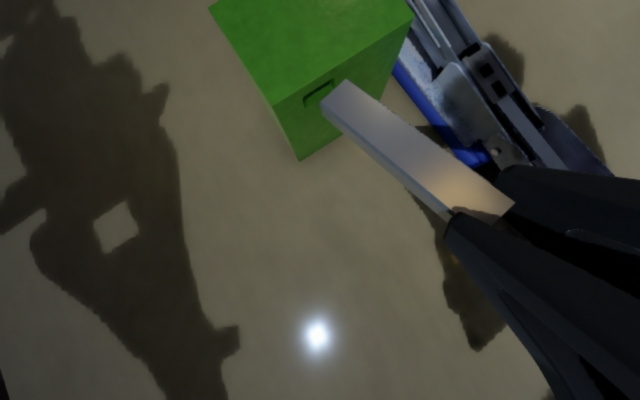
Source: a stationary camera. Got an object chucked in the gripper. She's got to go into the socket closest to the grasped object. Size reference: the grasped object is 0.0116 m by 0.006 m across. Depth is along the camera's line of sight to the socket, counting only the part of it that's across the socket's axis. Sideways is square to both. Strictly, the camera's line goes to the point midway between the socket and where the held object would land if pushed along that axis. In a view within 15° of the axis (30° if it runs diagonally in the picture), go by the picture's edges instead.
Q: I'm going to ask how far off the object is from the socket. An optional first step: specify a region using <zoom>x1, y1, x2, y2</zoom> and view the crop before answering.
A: <zoom>260, 0, 510, 250</zoom>
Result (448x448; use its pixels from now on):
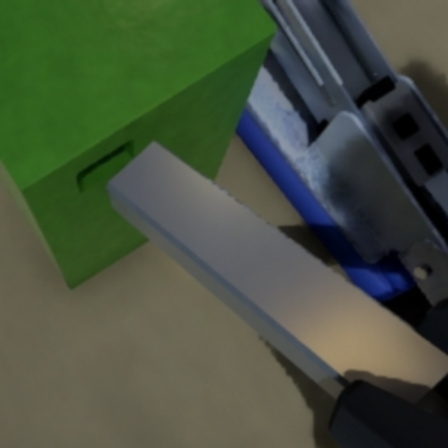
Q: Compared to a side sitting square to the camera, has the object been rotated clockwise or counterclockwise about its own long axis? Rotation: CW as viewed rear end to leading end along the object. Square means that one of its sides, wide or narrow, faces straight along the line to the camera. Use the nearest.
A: Clockwise
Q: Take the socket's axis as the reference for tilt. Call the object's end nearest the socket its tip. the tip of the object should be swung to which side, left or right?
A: right
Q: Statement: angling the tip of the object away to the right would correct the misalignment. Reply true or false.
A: true
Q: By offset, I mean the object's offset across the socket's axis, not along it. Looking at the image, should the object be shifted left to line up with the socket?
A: Yes
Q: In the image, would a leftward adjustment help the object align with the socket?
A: Yes
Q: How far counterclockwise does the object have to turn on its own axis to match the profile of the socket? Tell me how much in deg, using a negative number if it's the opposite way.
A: -1.4
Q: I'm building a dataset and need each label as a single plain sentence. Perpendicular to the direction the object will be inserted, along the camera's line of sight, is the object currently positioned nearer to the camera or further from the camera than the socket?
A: It is positioned nearer to the camera.
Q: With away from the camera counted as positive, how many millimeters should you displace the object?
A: 4.4 mm
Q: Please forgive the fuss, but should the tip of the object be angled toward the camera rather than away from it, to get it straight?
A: Yes
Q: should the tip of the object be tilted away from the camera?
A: no
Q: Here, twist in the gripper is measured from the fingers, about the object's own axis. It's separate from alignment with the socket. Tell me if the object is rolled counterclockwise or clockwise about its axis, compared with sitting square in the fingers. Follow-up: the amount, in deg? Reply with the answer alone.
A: Counterclockwise, 0.5°
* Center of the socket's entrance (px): (105, 166)
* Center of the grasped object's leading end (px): (133, 174)
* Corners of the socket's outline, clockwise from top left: (75, 174), (134, 137), (133, 160), (79, 193)
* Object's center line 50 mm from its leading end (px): (393, 379)
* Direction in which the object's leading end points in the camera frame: [-0.64, -0.68, 0.34]
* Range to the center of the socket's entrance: 8.2 cm
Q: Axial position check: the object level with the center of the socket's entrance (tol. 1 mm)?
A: No
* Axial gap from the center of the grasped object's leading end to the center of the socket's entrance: 6.6 mm
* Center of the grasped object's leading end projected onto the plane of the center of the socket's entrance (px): (113, 144)
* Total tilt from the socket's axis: 17.2°
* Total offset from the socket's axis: 5.5 mm
